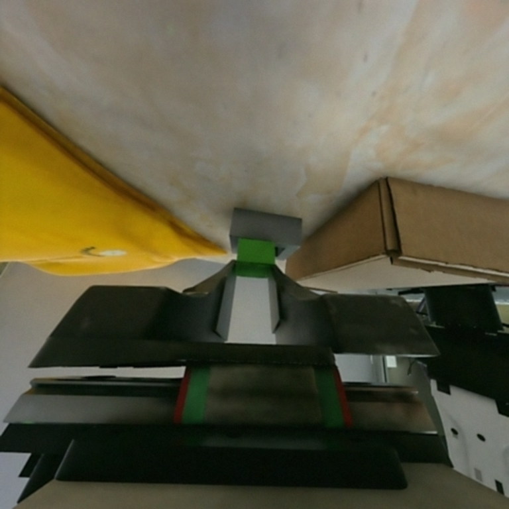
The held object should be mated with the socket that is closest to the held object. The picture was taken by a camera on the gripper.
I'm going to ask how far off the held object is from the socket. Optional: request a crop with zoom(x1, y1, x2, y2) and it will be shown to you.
zoom(200, 190, 310, 300)
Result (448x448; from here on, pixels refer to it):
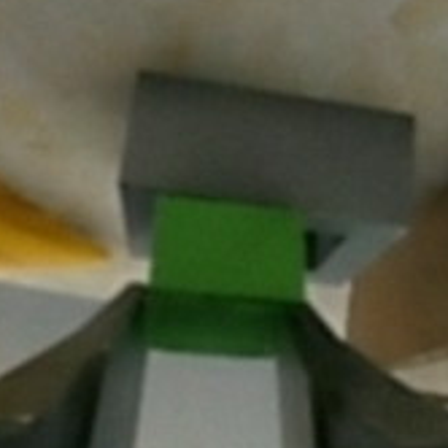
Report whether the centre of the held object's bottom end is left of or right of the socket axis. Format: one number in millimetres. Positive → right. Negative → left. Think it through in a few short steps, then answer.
Leading end at (219, 242), socket at (268, 247)
Gap along the axis ≈ 5.9 mm
Pushed straight in, it lands at (222, 219)
Its miss has a component of 48.2 px left
Scale that way ≈ 3.95 px/mm
Offset = 48.2 / 3.95 = 12.2 mm
Answer: -12.2
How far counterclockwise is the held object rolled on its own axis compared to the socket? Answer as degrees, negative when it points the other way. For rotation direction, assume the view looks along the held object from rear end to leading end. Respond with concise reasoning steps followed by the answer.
Across its leading end, its midline runs from (153, 235) to (284, 249)
Matched to the socket, that would run from (153, 236) to (285, 247)
So it's rolled about 2° clockwise
Answer: -2
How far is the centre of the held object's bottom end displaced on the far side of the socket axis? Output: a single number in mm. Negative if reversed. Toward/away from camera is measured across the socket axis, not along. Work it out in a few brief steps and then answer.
Leading end at (219, 242), socket at (268, 247)
Gap along the axis ≈ 5.9 mm
Pushed straight in, it lands at (222, 219)
Its miss has a component of 22.5 px towards the camera
Scale that way ≈ 1.34 px/mm
Offset = 22.5 / 1.34 = 16.8 mm
Answer: -16.8
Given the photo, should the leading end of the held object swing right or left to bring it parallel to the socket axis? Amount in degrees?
right, 5 degrees
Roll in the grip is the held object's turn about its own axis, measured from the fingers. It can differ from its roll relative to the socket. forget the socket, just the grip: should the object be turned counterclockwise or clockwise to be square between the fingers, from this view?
counterclockwise
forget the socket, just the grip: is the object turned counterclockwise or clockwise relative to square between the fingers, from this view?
clockwise
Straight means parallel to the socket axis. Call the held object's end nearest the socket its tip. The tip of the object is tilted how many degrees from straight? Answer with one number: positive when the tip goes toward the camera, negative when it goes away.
-14°
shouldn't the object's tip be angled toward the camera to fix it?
yes
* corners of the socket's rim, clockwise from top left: (210, 215), (349, 236), (314, 273), (200, 256)
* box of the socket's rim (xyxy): [200, 215, 349, 273]
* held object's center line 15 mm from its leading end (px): (218, 298)
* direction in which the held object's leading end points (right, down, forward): [0.02, -0.86, 0.52]
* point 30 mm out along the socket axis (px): (256, 359)
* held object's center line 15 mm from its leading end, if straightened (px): (211, 303)
